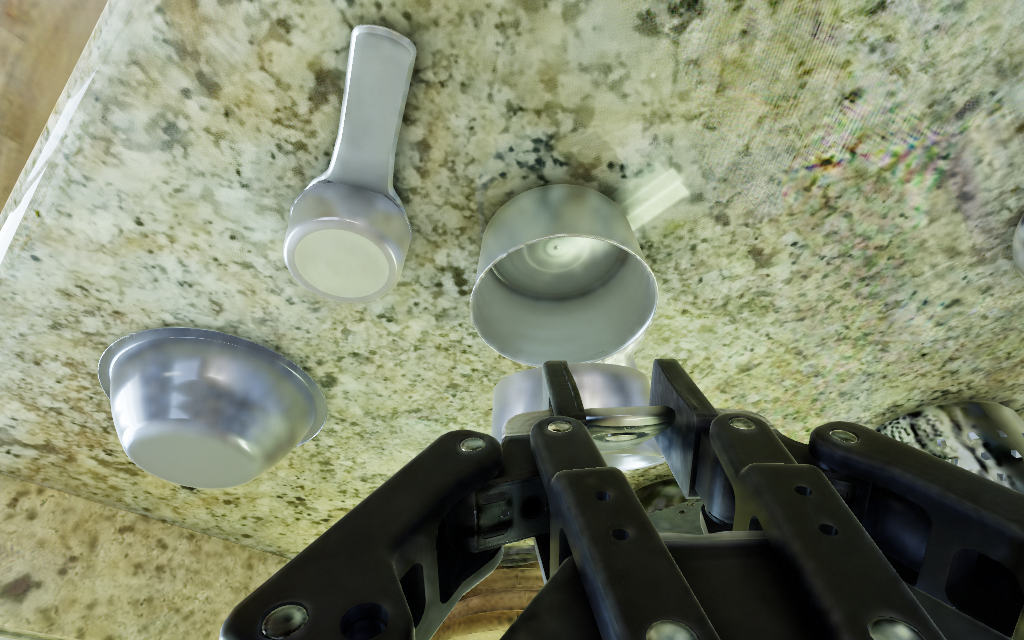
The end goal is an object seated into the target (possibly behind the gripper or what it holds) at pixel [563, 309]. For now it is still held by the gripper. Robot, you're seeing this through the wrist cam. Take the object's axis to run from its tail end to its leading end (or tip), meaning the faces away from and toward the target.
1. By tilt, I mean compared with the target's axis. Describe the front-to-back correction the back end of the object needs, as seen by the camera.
Leaning toward the camera
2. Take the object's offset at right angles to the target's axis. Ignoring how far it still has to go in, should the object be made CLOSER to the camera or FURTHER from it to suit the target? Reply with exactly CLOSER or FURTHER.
CLOSER
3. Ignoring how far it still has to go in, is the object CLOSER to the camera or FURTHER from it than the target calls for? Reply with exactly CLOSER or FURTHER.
FURTHER
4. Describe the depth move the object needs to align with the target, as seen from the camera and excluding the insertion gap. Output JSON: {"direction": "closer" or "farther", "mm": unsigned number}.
{"direction": "closer", "mm": 9.0}
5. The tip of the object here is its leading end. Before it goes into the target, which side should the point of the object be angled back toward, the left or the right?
It should be angled back toward the left.
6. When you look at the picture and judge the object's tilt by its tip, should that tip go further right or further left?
The tip should go further left.
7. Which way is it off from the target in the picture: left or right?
Left
